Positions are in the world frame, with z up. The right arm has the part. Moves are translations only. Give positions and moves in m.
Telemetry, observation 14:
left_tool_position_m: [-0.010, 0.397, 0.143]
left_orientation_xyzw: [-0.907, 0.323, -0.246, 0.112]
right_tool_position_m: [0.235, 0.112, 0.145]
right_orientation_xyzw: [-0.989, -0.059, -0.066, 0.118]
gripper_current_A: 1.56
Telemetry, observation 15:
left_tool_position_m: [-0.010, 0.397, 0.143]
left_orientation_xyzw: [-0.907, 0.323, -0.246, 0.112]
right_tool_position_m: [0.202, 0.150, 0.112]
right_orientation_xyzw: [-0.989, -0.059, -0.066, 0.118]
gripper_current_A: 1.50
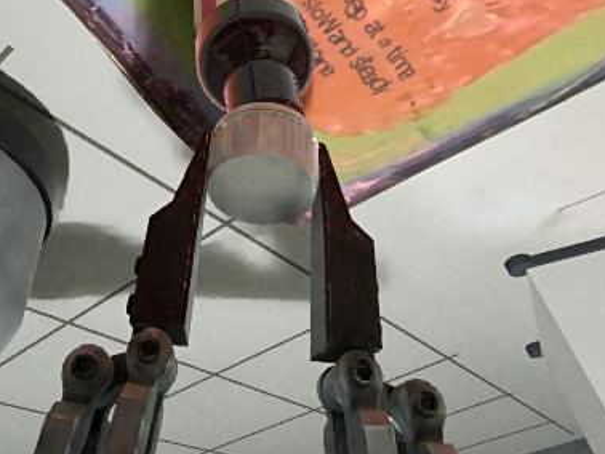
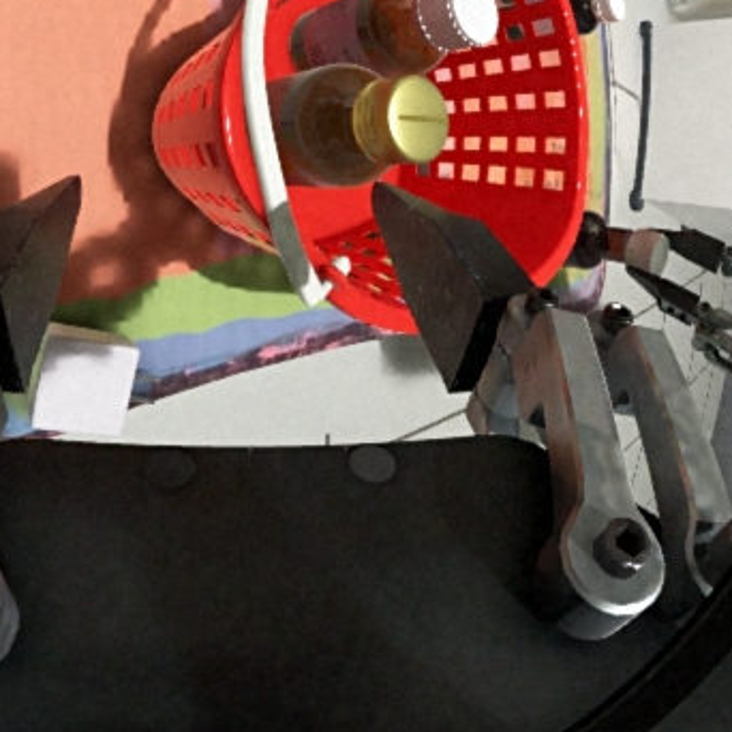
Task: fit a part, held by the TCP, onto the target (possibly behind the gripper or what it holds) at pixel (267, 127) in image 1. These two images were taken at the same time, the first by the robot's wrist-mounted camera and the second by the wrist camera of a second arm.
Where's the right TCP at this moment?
[0.202, 0.150, 0.112]
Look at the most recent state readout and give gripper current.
1.50 A
